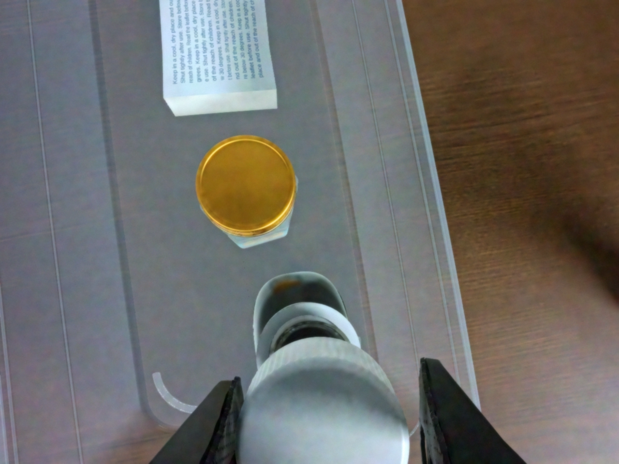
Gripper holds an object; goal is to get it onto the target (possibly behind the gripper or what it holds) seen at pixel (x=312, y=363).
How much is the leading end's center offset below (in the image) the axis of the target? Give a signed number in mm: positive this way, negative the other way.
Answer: 6
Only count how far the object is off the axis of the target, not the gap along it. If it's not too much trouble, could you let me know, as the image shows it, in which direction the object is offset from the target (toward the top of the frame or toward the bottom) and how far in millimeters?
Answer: Toward the bottom of the frame, 6 mm
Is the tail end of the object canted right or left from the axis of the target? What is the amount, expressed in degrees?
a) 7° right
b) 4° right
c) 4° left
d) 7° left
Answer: c
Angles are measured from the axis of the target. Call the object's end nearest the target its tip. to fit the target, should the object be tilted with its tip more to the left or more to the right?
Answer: left
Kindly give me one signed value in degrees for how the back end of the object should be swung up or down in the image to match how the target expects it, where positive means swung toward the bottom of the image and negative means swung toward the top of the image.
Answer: -7°
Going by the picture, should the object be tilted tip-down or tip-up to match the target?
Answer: tip-down
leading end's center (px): (320, 411)
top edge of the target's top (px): (312, 318)
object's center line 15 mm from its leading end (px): (321, 444)
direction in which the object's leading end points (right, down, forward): [0.01, 0.01, 1.00]
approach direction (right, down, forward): [-0.06, 0.13, 0.99]
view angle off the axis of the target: 9°
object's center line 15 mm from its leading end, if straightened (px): (327, 433)
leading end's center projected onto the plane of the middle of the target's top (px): (312, 387)
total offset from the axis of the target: 6 mm
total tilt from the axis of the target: 8°
